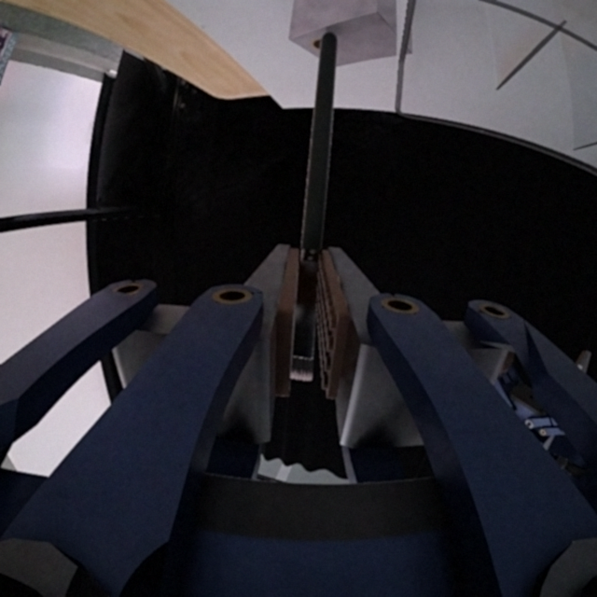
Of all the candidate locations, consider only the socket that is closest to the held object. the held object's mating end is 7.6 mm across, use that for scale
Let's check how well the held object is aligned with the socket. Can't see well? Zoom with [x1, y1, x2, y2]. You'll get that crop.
[270, 0, 380, 110]
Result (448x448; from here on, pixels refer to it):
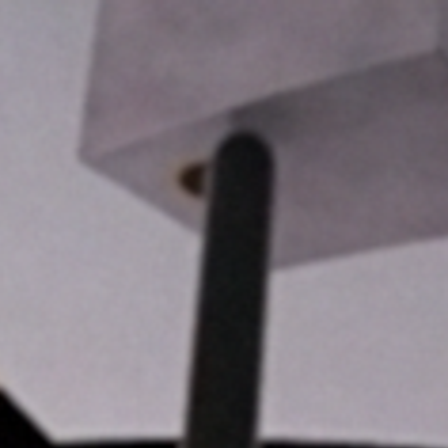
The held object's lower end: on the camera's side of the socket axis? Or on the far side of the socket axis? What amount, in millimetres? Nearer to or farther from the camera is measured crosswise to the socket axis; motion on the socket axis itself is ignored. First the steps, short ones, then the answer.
Leading end at [245, 133], socket at [220, 182]
Gap along the axis ≈ 1.5 mm
Pushed straight in, it lands at [246, 123]
Its miss has a component of 60.6 px towards the camera
Scale that way ≈ 4.36 px/mm
Offset = 60.6 / 4.36 = 13.9 mm
Answer: Camera's side, 13.9 mm
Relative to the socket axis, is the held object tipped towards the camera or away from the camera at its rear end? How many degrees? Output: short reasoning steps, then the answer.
If it were straight, the held object would be seen about 54° from end-on
It's seen about 44° from end-on
Its rear end leans 54 - 44 = 10° towards the camera, so its leading end points away from the camera
Answer: Towards, 10°
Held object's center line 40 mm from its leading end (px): [223, 402]
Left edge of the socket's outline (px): [176, 179]
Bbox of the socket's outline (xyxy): [177, 160, 263, 203]
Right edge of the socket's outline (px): [264, 186]
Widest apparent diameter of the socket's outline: 87 px
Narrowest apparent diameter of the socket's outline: 42 px
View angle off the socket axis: 56°
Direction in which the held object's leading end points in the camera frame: [0.09, -0.99, -0.12]
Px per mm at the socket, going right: 8.4
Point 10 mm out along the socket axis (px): [214, 245]
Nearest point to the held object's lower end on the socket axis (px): [219, 191]
